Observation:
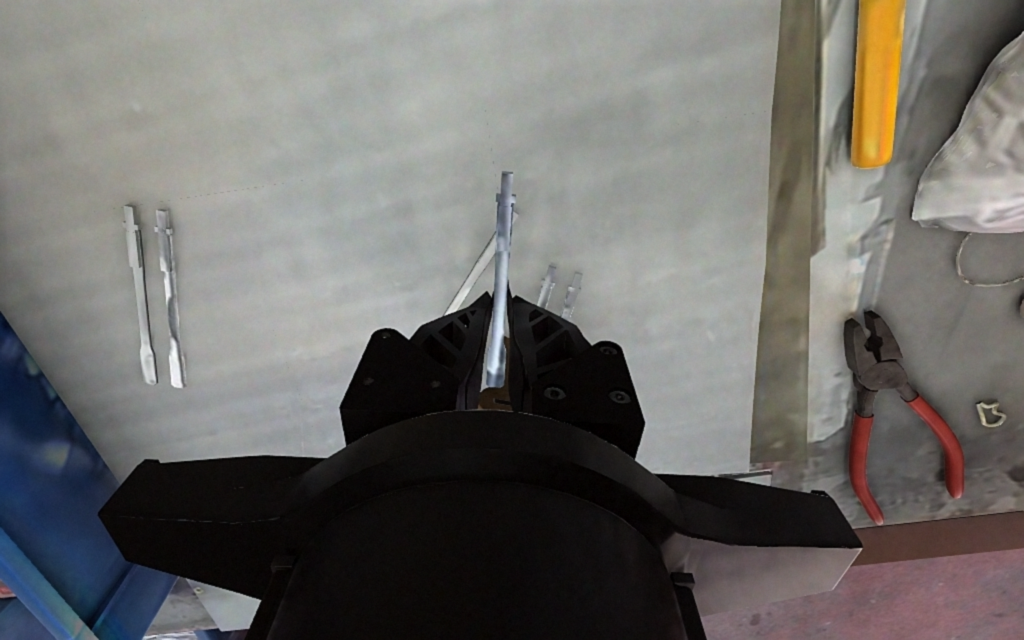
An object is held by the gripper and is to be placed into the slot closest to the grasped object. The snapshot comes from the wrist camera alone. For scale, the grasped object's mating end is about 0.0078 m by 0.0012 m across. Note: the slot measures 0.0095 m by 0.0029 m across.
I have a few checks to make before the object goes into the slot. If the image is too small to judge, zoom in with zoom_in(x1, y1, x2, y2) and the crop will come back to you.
zoom_in(430, 310, 530, 410)
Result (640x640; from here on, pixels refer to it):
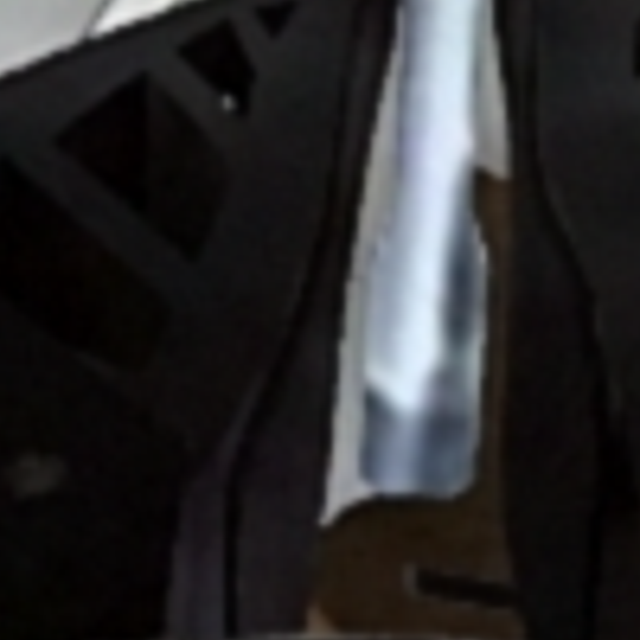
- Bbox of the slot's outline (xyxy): [415, 568, 553, 616]
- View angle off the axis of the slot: 55 degrees
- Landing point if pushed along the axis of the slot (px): (405, 534)
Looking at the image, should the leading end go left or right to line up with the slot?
Right
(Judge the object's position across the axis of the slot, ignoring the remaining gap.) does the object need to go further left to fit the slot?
no
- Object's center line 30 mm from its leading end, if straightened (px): (511, 112)
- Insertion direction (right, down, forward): [-0.22, 0.87, 0.44]
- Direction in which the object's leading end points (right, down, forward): [-0.06, 0.85, 0.53]
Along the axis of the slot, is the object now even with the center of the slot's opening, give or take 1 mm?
No
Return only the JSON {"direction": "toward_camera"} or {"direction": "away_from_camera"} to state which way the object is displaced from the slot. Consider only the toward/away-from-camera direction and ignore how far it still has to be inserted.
{"direction": "away_from_camera"}
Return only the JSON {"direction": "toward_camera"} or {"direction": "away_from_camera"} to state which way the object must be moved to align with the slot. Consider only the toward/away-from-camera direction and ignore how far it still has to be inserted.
{"direction": "toward_camera"}
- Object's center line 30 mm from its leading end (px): (437, 124)
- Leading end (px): (416, 492)
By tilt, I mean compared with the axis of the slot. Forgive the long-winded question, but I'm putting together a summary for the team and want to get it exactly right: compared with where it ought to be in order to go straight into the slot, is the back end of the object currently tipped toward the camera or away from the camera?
Toward
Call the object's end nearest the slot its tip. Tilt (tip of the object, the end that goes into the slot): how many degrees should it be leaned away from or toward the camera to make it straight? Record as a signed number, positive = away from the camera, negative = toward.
-6°
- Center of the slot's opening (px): (484, 593)
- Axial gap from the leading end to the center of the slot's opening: 3.6 mm
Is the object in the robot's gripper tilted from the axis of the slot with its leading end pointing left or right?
Right
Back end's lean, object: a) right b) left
b
